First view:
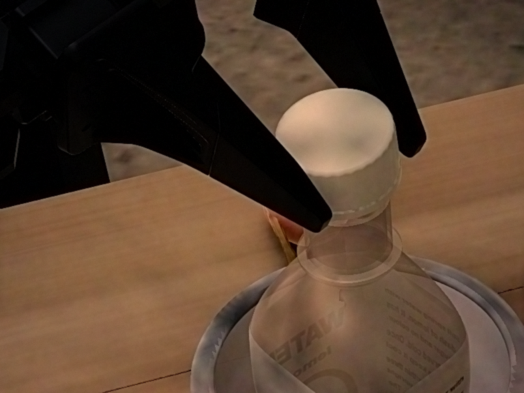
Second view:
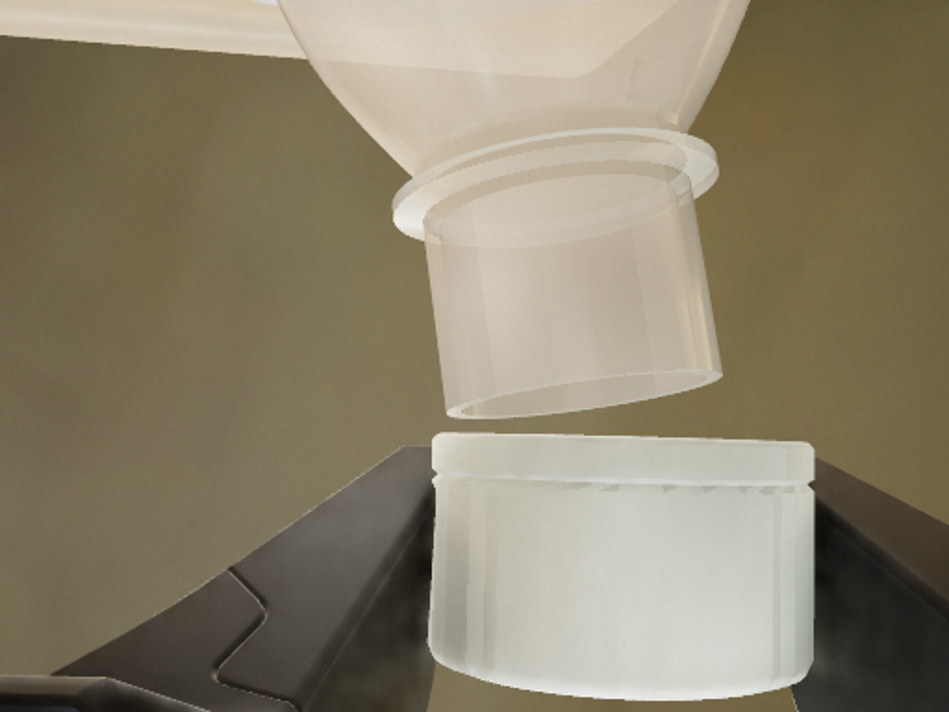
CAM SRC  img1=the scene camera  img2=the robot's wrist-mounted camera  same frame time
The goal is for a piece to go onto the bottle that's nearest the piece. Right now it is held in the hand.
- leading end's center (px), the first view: [343, 176]
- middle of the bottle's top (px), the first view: [344, 197]
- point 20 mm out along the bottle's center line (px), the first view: [339, 138]
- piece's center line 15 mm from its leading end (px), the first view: [335, 139]
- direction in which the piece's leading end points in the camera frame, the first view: [0.18, 0.66, 0.73]
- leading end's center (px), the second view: [619, 438]
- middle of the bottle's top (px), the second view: [583, 397]
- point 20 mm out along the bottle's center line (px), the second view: [615, 623]
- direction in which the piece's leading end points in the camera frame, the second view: [0.03, -1.00, 0.08]
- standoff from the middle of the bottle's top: 4 mm
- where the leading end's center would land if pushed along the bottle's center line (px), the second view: [612, 389]
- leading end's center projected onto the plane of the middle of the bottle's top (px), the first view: [344, 188]

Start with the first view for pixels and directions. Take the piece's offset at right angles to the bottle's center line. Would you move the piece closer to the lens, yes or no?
Yes

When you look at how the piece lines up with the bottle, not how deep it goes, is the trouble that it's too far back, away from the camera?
Yes

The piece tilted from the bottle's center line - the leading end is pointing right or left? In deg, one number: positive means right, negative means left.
3.8

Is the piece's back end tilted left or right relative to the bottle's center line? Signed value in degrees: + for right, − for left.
-3.8

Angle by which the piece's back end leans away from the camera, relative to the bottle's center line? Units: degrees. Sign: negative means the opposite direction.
-9.2

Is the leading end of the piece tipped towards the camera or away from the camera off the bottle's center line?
away

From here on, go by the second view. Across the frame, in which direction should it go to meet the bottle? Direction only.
left
